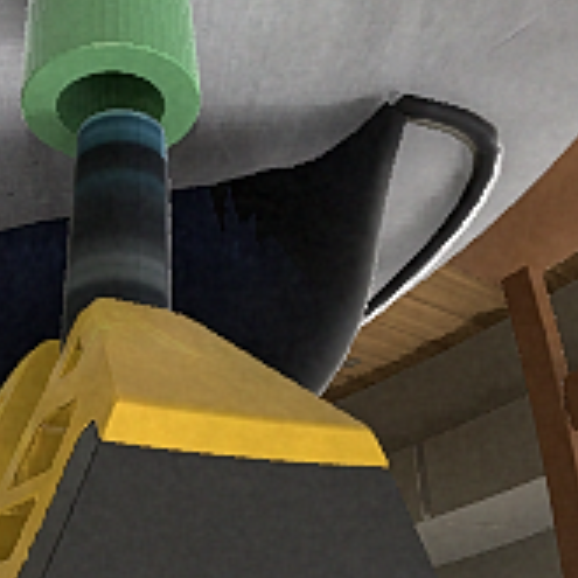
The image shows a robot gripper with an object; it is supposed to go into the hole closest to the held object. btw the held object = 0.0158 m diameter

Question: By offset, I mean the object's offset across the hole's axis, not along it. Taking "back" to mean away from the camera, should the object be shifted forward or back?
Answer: forward

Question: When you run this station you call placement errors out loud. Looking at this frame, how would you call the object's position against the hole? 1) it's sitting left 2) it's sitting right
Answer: 2

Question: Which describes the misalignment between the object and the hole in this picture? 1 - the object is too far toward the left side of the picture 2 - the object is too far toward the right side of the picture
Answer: 2
